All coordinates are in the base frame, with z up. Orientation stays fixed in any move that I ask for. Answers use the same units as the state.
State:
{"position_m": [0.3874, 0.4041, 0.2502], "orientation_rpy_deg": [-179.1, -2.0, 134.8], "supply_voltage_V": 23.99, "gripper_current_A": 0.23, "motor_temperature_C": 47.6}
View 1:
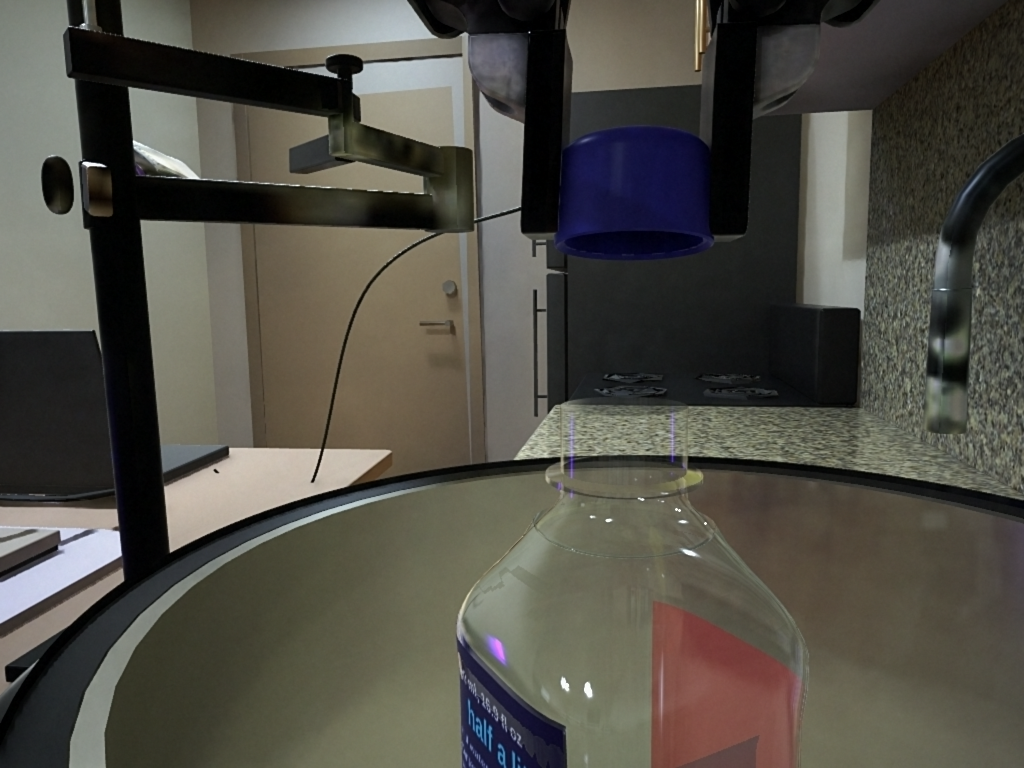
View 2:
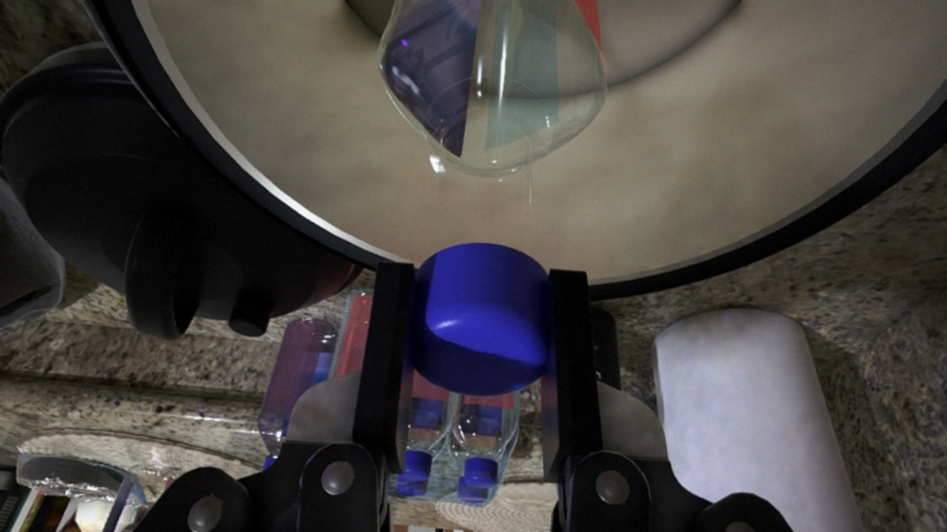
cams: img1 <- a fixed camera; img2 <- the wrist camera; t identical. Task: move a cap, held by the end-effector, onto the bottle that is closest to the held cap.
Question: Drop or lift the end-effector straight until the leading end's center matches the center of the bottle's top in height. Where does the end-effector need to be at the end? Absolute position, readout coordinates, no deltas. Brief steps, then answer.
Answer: Now at [0.3874, 0.4041, 0.2502]
Move by [0.0000, 0.0000, -0.0315]
x: 0.3874 + 0.0000 = 0.3874
y: 0.4041 + 0.0000 = 0.4041
z: 0.2502 - 0.0315 = 0.2187
Answer: [0.3874, 0.4041, 0.2187]

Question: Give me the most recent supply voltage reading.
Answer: 23.99 V

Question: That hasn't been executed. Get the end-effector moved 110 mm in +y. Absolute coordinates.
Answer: [0.3874, 0.5141, 0.2502]
